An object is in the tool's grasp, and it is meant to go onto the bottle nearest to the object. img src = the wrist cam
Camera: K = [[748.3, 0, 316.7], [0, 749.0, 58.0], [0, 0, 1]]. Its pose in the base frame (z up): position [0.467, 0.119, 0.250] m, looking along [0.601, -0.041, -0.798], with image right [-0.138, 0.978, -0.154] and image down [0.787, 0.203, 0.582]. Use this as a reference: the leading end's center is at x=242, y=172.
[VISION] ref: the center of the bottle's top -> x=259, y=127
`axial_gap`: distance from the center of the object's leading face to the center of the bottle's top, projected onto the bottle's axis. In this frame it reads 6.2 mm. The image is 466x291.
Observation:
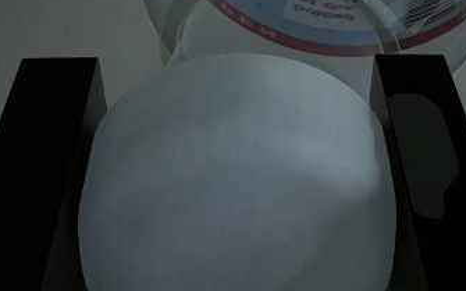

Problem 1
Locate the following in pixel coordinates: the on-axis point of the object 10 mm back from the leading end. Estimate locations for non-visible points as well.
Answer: x=241, y=254
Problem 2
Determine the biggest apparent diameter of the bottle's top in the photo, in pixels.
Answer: 220 px
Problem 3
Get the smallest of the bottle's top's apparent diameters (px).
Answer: 162 px
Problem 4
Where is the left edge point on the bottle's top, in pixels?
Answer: x=153, y=93
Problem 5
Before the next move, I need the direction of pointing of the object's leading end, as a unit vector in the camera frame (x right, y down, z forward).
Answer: [-0.07, -0.57, 0.82]
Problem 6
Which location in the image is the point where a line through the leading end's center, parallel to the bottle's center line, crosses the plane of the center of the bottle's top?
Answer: x=256, y=130
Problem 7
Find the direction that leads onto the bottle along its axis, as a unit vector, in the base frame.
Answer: [0.00, 0.00, -1.00]
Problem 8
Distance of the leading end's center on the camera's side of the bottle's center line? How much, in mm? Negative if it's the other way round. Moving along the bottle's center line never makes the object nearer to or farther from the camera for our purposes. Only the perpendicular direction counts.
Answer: -0.5
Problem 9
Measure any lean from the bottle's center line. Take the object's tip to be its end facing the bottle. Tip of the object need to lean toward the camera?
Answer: Yes
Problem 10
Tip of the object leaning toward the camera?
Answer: No
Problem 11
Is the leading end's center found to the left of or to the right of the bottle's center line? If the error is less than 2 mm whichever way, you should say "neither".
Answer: neither
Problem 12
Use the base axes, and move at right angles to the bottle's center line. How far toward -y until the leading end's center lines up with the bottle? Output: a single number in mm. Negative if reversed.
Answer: -0.3
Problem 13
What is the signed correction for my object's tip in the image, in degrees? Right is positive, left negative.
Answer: 12.1°
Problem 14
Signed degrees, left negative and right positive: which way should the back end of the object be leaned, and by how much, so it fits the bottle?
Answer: -12.1°
